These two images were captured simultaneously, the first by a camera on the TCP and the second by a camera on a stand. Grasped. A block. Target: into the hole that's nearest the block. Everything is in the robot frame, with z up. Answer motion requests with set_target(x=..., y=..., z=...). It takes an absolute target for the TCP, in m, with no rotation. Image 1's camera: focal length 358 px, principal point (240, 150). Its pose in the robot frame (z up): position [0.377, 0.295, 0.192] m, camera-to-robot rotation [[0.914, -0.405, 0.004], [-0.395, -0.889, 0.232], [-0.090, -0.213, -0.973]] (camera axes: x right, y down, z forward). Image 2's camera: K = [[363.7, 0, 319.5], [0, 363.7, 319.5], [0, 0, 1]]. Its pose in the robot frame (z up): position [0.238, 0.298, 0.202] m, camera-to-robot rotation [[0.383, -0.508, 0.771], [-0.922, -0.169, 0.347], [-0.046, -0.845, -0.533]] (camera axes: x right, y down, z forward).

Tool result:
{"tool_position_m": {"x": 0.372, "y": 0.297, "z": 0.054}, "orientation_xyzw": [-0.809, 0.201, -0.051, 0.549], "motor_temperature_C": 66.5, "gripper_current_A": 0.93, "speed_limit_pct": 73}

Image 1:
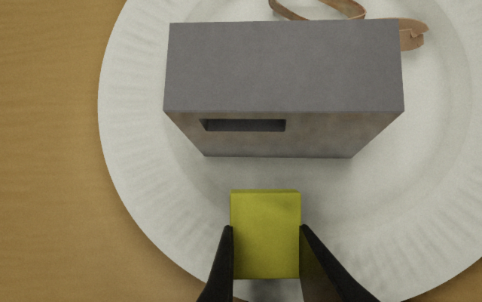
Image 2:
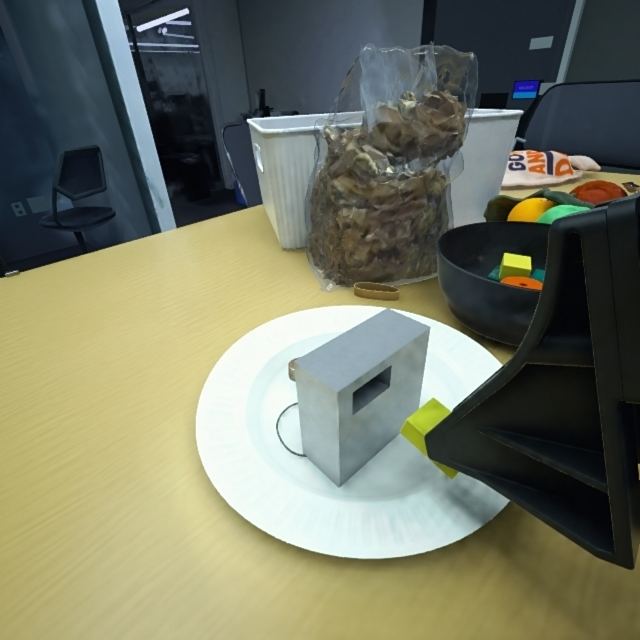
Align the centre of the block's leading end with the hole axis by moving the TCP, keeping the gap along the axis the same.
set_target(x=0.365, y=0.300, z=0.061)

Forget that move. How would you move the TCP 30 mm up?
set_target(x=0.372, y=0.297, z=0.084)

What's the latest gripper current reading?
0.93 A
